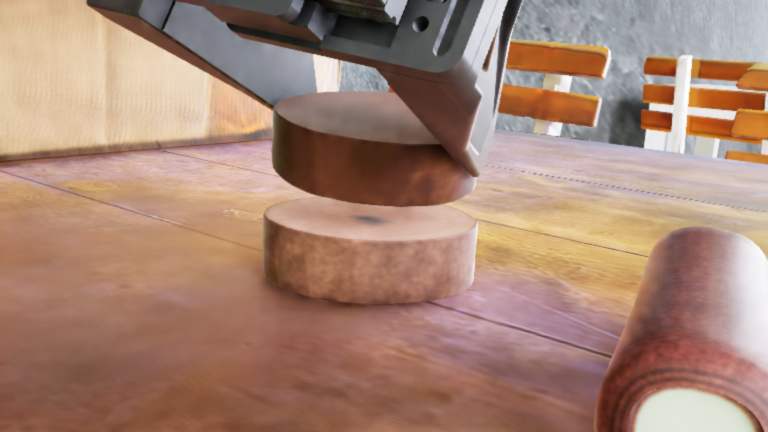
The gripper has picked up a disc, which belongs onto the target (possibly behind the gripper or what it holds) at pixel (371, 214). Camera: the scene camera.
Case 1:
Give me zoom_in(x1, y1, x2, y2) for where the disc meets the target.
zoom_in(110, 2, 540, 432)
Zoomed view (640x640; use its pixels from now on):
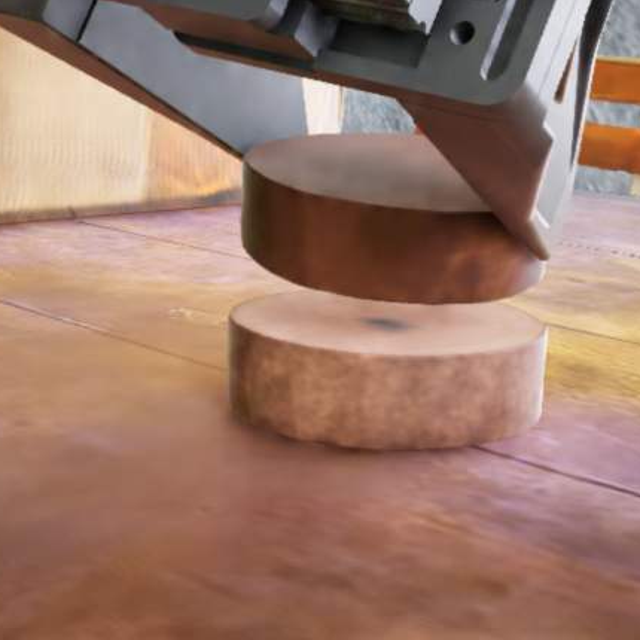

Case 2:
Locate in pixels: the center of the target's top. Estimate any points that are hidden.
[389, 316]

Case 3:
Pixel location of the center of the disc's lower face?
[395, 250]

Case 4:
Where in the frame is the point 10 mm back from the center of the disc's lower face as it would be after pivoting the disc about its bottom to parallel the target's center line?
[398, 204]

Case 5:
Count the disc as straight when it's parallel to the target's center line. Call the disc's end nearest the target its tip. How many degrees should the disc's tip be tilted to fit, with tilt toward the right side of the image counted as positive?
2°

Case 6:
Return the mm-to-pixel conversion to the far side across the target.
1.0

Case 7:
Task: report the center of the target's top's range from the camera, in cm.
24.6 cm

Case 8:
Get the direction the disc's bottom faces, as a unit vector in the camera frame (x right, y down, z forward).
[-0.10, 0.93, 0.36]

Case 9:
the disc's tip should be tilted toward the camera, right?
yes

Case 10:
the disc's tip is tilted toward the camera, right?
no

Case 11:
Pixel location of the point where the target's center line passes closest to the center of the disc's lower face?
[393, 250]
